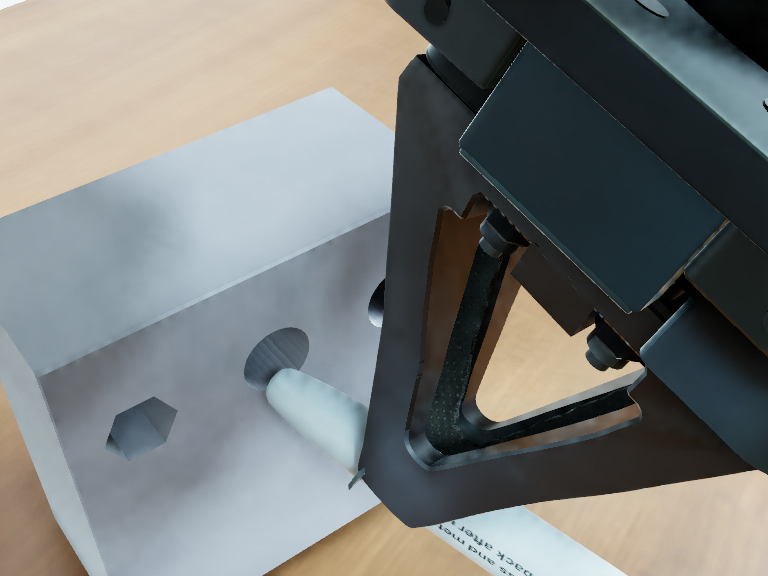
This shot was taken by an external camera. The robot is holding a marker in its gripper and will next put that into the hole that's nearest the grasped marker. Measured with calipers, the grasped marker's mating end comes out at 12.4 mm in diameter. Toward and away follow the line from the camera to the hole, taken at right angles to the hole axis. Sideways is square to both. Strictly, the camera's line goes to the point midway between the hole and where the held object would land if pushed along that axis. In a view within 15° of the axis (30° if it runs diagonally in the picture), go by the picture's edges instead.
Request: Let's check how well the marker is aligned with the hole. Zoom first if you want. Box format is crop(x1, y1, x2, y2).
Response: crop(170, 290, 390, 510)
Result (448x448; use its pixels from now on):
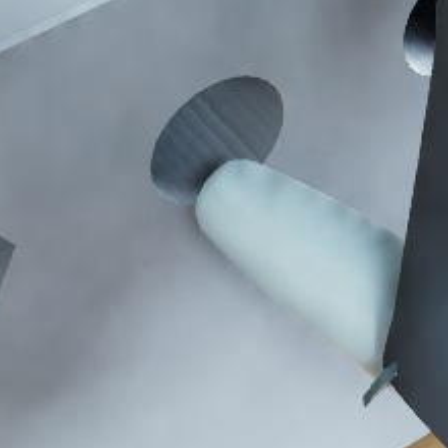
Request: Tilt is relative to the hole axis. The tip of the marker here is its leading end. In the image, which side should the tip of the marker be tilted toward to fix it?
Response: Right
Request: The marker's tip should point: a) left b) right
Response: b
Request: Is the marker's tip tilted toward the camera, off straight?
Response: Yes.
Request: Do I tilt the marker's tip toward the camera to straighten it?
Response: No.
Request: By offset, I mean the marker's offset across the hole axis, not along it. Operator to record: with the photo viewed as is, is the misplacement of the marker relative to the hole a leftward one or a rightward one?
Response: Leftward
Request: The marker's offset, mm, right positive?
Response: -3.2 mm
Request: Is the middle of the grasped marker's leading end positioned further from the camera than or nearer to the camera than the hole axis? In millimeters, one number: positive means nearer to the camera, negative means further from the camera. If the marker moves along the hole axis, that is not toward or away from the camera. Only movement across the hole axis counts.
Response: -1.4
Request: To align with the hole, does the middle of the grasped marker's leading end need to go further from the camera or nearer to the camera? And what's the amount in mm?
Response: 1.4 mm nearer
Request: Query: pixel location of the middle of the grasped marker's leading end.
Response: (215, 187)
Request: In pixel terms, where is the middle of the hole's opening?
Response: (218, 141)
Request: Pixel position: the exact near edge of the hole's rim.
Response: (184, 103)
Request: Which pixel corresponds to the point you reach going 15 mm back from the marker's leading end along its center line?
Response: (335, 269)
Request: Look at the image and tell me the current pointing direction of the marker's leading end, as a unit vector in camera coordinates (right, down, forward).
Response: [-0.78, -0.46, 0.42]
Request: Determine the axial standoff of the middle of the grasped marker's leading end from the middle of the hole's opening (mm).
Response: 2.8
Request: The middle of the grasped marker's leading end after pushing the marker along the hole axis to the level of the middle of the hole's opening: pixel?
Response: (199, 171)
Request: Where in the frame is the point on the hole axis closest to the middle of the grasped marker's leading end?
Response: (233, 157)
